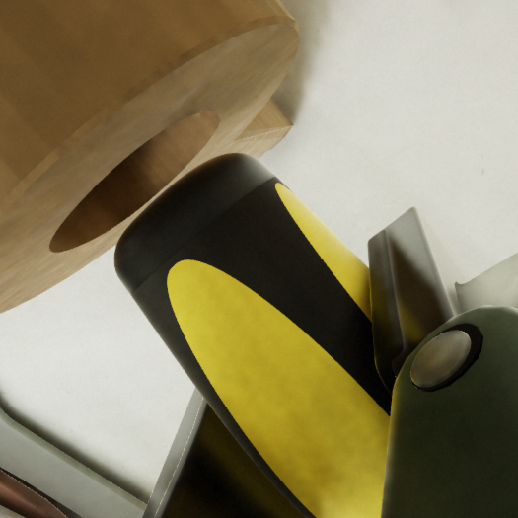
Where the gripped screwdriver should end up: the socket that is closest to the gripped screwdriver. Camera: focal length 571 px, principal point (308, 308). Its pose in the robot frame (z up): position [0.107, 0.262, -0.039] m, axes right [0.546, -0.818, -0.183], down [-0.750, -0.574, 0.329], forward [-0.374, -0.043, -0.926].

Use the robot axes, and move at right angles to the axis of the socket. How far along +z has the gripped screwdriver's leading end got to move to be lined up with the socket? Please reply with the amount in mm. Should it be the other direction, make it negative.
-5

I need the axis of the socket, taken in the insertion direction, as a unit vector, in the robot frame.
[0.26, 0.97, 0.00]

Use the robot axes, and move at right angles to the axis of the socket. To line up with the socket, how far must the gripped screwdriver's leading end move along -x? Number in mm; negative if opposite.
5

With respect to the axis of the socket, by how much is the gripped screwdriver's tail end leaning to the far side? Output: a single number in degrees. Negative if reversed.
1

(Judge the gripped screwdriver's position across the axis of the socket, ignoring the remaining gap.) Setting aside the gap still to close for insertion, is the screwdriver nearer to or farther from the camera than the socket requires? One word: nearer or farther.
nearer

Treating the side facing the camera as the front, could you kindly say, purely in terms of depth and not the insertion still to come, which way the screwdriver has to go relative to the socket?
Toward the back

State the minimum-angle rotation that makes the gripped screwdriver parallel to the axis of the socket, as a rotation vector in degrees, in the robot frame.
[-1, 0, 1]

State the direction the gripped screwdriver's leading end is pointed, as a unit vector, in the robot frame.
[0.28, 0.96, 0.01]
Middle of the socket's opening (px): (139, 183)
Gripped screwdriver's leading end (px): (168, 191)
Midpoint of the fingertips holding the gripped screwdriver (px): (337, 341)
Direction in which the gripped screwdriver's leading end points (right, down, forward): [-0.64, -0.76, -0.15]
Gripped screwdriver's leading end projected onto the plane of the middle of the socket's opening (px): (144, 164)
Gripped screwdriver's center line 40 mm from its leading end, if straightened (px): (365, 416)
